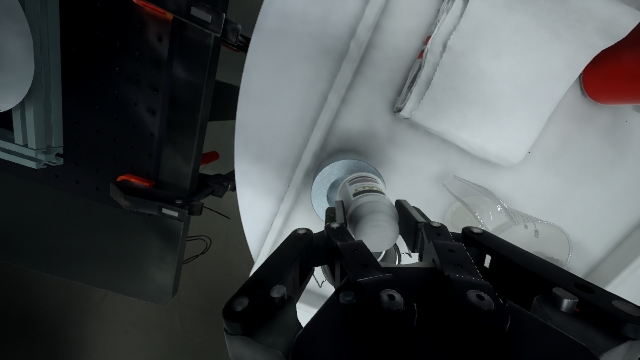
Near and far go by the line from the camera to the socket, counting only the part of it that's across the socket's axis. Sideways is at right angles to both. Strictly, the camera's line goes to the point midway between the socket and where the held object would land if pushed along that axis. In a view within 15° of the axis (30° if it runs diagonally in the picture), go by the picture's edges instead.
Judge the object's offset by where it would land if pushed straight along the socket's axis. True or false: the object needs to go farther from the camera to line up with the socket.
True
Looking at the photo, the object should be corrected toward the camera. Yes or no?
No
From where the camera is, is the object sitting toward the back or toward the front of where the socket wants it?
front
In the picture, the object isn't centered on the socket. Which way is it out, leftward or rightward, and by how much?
Rightward, 12 mm
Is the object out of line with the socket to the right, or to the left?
right
